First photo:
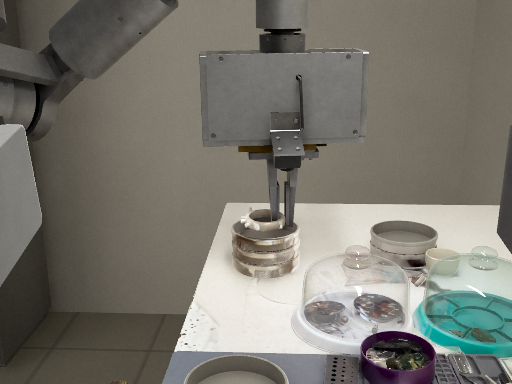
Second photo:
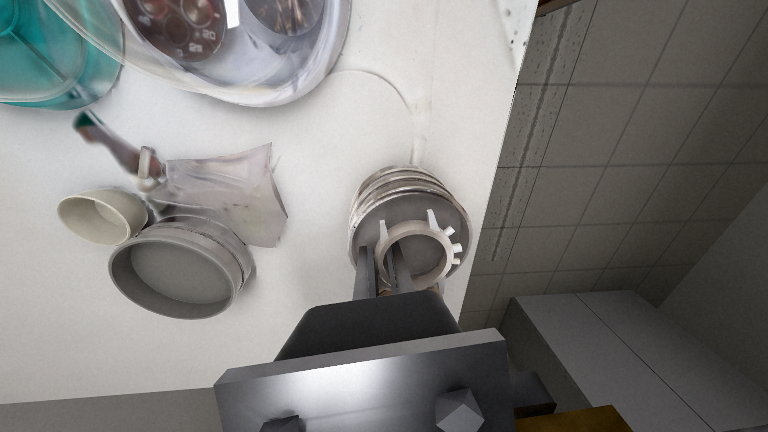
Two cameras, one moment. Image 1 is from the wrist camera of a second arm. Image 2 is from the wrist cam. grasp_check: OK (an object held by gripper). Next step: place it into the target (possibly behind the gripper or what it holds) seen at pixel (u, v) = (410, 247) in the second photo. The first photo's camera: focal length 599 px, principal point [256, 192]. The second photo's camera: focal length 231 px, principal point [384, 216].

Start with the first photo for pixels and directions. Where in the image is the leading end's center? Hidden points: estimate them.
[265, 224]

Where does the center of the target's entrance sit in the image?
[265, 227]

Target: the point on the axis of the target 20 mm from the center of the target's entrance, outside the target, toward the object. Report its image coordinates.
[265, 208]

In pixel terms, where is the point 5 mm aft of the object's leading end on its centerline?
[265, 219]

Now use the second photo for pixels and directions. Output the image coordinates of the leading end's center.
[412, 251]

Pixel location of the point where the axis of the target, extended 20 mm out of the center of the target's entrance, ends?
[418, 273]

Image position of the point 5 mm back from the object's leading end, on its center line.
[413, 257]

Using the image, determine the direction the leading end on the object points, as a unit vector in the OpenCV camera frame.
[-0.07, -0.44, 0.90]

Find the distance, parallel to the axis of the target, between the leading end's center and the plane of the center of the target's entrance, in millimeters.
2.9 mm

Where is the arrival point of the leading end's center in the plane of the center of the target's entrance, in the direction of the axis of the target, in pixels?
[411, 248]

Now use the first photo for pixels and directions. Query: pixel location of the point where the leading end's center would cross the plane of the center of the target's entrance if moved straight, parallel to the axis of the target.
[265, 226]

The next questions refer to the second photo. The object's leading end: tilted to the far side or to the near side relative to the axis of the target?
Far side

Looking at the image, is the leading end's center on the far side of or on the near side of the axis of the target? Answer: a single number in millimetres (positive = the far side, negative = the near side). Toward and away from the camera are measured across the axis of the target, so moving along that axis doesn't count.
0.5
